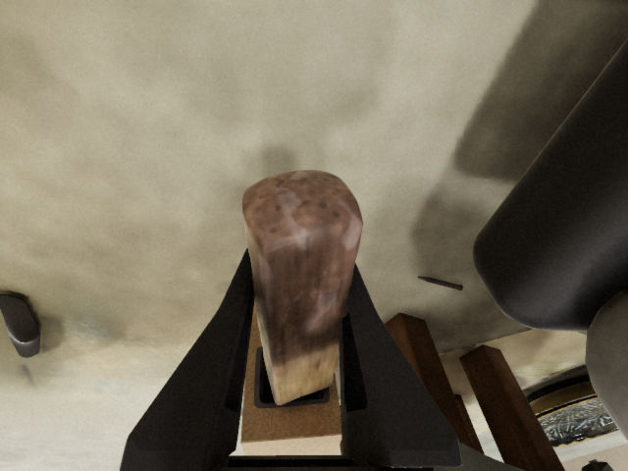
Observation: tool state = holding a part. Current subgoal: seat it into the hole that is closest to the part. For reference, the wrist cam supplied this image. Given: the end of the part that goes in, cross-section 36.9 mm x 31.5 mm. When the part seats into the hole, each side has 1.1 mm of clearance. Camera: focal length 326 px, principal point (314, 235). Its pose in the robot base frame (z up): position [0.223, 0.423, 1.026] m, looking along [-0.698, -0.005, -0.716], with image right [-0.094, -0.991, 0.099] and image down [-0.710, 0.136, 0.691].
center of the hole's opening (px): (291, 373)
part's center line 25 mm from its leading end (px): (297, 355)
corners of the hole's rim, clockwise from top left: (260, 349), (319, 346), (325, 399), (258, 404)
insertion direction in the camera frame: [-0.06, 0.72, 0.69]
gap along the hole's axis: 0.0022 m
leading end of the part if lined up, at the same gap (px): (291, 371)
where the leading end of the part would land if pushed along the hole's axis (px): (297, 373)
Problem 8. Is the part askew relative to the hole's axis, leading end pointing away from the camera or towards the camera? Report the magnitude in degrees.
3° away
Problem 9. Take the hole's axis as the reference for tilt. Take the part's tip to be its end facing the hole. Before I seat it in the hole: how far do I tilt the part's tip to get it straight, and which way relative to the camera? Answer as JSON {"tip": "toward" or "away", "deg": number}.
{"tip": "toward", "deg": 3}
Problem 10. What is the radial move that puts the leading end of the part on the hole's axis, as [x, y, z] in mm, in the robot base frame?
[0.6, 3.8, -0.3]
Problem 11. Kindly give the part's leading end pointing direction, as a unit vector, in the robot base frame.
[-0.99, 0.13, -0.05]
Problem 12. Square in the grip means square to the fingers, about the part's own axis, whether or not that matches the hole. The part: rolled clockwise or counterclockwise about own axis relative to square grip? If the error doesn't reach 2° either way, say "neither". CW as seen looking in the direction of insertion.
counterclockwise
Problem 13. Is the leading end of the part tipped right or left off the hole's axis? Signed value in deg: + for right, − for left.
1
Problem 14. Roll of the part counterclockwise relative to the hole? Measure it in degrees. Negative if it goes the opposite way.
15
